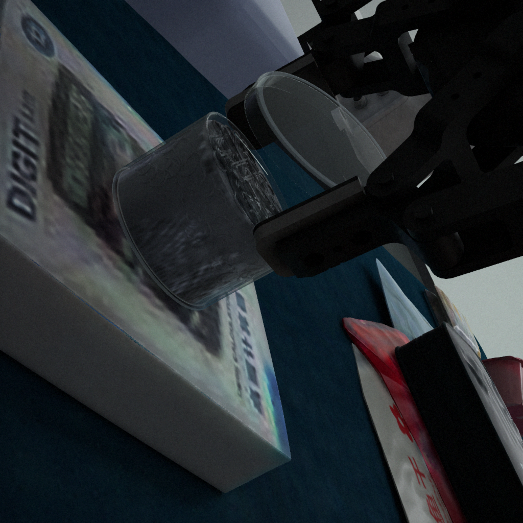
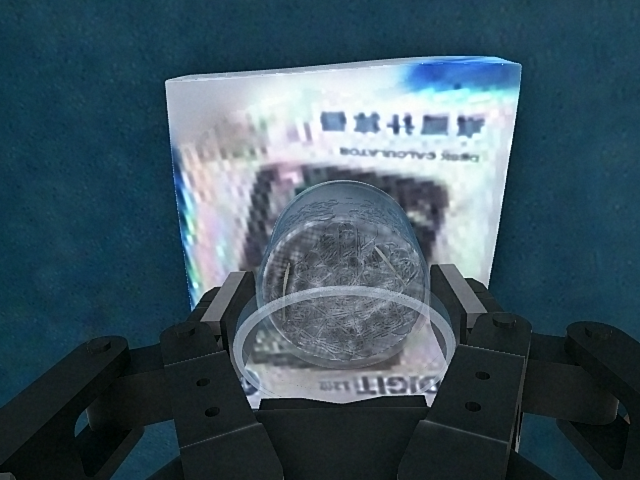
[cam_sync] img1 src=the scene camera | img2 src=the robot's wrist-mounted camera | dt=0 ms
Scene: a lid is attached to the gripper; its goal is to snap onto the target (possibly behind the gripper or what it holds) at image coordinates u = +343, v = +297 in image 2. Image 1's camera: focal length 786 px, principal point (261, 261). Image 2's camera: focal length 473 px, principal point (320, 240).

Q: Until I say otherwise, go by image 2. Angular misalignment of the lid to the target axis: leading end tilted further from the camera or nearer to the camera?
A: nearer

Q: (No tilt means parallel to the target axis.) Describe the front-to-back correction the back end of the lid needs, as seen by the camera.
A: Leaning toward the camera
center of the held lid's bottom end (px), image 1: (316, 149)
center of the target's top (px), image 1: (256, 184)
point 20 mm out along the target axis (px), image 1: (306, 155)
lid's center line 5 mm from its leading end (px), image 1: (325, 139)
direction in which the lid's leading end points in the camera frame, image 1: [-0.59, 0.61, 0.53]
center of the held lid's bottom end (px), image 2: (343, 338)
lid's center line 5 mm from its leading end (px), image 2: (343, 353)
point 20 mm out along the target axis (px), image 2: (343, 331)
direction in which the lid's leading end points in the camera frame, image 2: [0.01, -0.69, 0.72]
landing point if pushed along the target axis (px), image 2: (342, 297)
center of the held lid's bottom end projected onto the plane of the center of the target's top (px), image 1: (256, 184)
